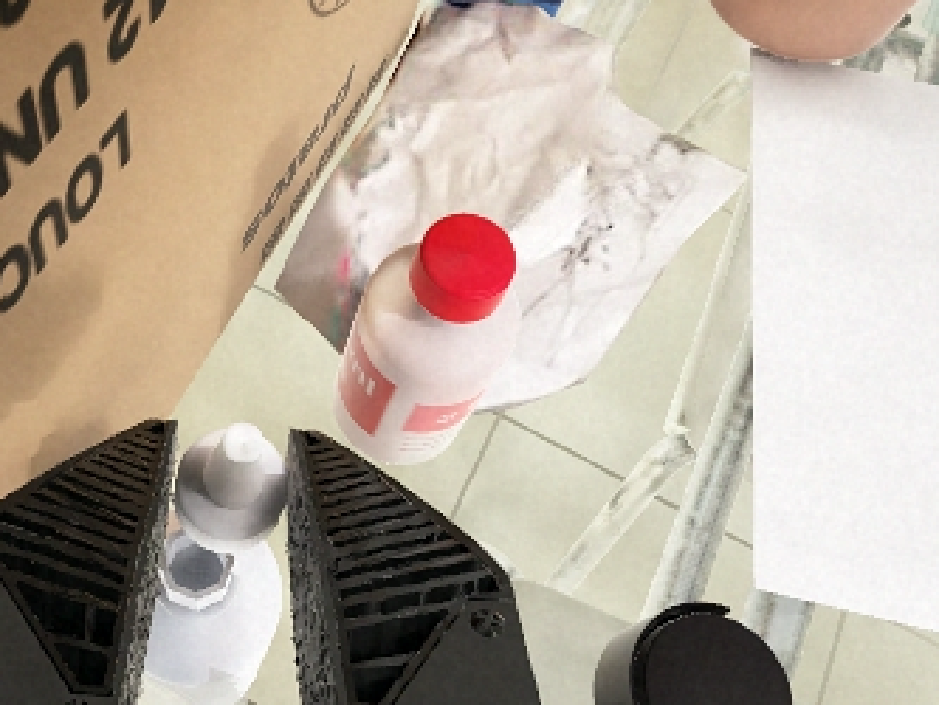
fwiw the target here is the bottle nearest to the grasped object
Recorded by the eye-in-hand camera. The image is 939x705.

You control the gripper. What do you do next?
Tilt the grasped object's rear end 4.5° toward the top of the picture, pivoting on its bottom. Move the grasped object 5.2 mm to the left and 5.6 mm toward the bottom of the picture. Then slide it straight on.

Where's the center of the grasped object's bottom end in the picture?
[228, 497]

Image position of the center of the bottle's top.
[196, 560]

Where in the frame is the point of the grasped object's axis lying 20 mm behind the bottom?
[234, 474]

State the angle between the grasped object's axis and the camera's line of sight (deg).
10.9

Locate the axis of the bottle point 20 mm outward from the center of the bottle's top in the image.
[197, 536]

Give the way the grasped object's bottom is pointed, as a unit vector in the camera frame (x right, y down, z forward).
[-0.06, 0.40, 0.92]

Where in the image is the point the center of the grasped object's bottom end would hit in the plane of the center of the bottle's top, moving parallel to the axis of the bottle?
[223, 532]

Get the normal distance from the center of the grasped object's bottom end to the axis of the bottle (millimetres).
7.6

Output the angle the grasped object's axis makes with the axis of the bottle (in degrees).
4.6
